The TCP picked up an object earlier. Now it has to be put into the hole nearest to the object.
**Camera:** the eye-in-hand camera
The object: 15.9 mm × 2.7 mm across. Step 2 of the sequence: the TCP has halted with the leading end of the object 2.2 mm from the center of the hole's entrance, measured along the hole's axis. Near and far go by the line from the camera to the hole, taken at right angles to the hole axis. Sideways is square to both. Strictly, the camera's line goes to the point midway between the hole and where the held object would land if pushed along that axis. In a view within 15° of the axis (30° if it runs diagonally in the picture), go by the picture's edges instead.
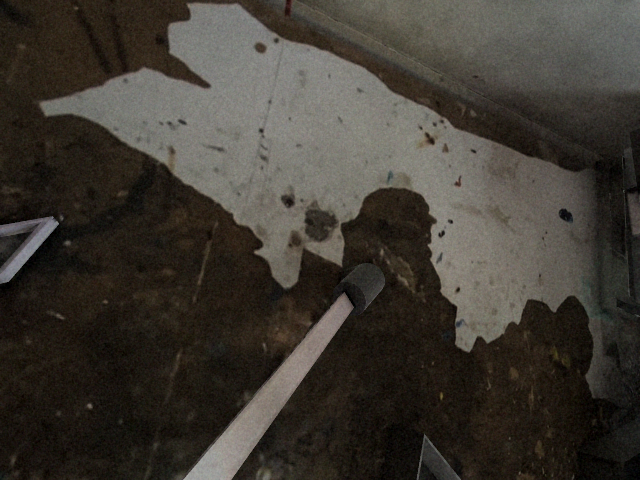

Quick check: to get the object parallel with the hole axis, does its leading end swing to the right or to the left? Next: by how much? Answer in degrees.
Right, 3 deg
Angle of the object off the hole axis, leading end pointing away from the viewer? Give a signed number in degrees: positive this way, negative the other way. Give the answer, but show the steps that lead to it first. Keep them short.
If it were straight, the object would be seen about 36° from end-on
It's seen about 28° from end-on
Its rear end leans 36 - 28 = 8° toward the viewer, so its leading end points away from the viewer
So: 8
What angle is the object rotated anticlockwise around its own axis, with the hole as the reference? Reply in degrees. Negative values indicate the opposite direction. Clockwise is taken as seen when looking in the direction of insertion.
2
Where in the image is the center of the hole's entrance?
(348, 299)
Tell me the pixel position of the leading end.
(347, 300)
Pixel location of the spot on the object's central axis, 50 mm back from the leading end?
(328, 325)
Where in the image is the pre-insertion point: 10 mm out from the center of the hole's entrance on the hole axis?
(344, 303)
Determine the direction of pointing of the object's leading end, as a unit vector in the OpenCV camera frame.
[0.36, -0.22, 0.90]
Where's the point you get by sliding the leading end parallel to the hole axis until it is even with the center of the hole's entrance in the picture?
(349, 299)
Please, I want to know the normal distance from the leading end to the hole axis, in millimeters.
0.2 mm
